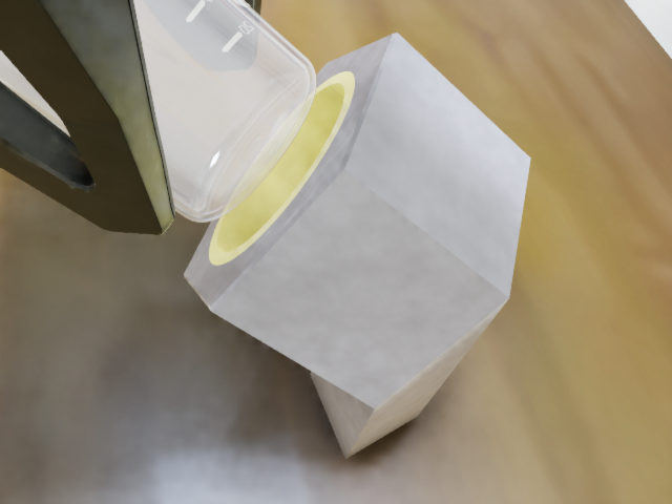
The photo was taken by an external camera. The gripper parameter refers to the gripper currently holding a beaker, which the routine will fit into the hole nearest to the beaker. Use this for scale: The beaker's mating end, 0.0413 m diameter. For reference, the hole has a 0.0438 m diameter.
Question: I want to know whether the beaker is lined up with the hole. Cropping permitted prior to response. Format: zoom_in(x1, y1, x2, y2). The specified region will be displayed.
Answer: zoom_in(110, 10, 440, 340)
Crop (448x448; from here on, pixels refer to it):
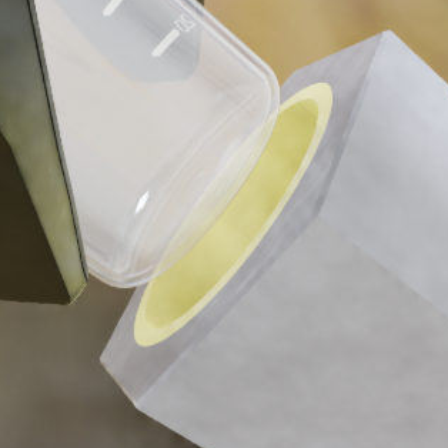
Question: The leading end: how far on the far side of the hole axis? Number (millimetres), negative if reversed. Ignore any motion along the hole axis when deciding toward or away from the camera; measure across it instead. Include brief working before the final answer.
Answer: Leading end at (204, 189), hole at (226, 211)
Gap along the axis ≈ 5.0 mm
Pushed straight in, it lands at (229, 208)
Its miss has a component of 0.4 px nearer to the camera
Scale that way ≈ 1.46 px/mm
Offset = 0.4 / 1.46 = 0.3 mm
Final answer: -0.3
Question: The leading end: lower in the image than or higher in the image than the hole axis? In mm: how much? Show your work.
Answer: Leading end at (204, 189), hole at (226, 211)
Gap along the axis ≈ 5.0 mm
Pushed straight in, it lands at (229, 208)
Its miss has a component of 4.3 px toward the top of the picture
Scale that way ≈ 6.35 px/mm
Offset = 4.3 / 6.35 = 0.7 mm
Final answer: 0.7 mm higher
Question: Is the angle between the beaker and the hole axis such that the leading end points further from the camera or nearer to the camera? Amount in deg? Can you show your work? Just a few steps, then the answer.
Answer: If it were straight, the beaker would be seen about 79° from end-on
It's seen about 76° from end-on
Its back end leans 79 - 76 = 3° nearer to the camera, so its leading end points further from the camera
Final answer: 3° further
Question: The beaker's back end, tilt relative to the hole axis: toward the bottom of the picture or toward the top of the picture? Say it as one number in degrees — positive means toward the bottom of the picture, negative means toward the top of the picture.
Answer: -1
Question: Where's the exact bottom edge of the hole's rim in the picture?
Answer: (145, 322)
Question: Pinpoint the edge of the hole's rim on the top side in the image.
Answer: (309, 98)
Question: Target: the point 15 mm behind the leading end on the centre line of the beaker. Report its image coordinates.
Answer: (124, 127)
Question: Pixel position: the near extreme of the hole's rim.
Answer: (256, 234)
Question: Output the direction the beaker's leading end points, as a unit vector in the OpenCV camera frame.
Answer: [0.73, 0.54, 0.43]
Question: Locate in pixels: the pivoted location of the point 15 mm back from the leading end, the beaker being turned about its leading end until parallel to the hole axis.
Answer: (123, 128)
